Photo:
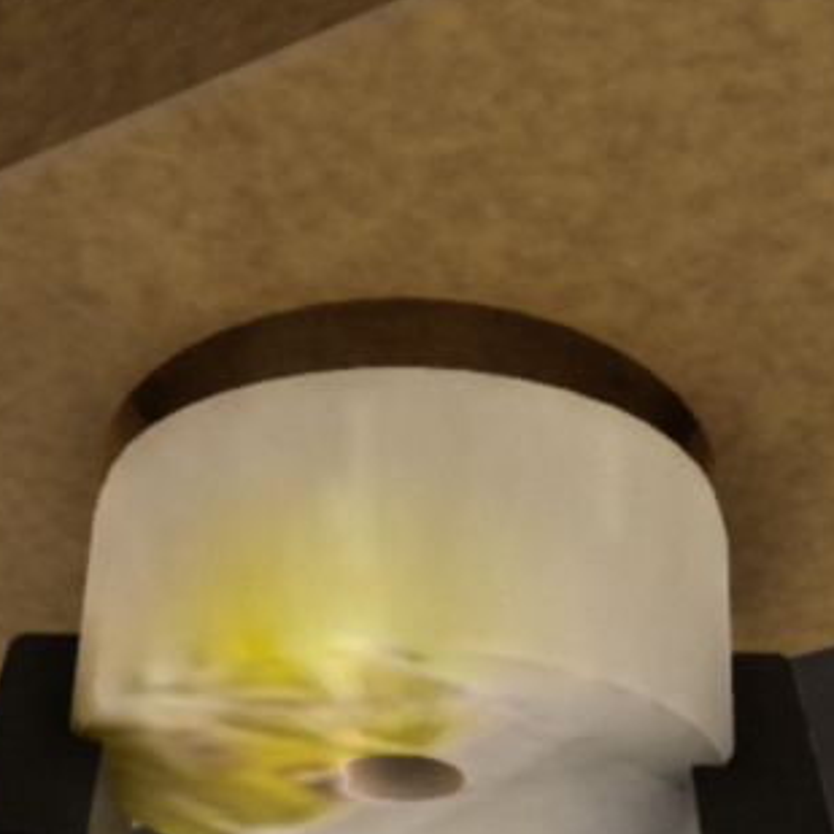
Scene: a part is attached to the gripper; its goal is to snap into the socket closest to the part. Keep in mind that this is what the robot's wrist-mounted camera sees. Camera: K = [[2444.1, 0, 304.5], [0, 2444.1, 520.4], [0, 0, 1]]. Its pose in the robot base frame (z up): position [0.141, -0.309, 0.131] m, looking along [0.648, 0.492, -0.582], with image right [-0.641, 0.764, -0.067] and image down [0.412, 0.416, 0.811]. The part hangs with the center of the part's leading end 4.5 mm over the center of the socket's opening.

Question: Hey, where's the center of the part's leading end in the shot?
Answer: (409, 522)
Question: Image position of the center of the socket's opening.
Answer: (407, 497)
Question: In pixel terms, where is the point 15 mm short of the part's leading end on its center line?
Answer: (401, 733)
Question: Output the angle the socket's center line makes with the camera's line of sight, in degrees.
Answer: 54 deg
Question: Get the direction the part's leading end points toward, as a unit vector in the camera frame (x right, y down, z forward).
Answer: [0.05, -0.89, 0.46]
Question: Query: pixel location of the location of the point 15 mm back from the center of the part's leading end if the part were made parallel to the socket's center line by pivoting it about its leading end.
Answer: (399, 717)
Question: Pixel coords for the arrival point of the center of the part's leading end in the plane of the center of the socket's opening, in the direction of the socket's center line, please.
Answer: (412, 468)
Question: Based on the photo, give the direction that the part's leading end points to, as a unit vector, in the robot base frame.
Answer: [-0.10, -0.10, -0.99]
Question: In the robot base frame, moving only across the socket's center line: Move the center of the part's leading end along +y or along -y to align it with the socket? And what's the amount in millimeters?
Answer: +y, 2 mm
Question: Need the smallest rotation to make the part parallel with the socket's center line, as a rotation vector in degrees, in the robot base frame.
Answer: [6, -6, 0]
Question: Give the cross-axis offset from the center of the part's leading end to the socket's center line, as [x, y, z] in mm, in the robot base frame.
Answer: [2.7, 2.0, 0.0]
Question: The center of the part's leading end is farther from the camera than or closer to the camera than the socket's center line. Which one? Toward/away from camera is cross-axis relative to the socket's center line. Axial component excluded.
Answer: closer
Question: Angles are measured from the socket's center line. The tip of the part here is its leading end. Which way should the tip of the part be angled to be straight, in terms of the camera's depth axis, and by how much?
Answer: Away from the camera, 8°
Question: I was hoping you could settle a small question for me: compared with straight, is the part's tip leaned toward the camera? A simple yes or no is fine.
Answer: Yes
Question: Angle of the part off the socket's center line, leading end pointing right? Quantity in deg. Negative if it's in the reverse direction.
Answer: -1
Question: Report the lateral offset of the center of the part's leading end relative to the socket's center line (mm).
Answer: 3 mm
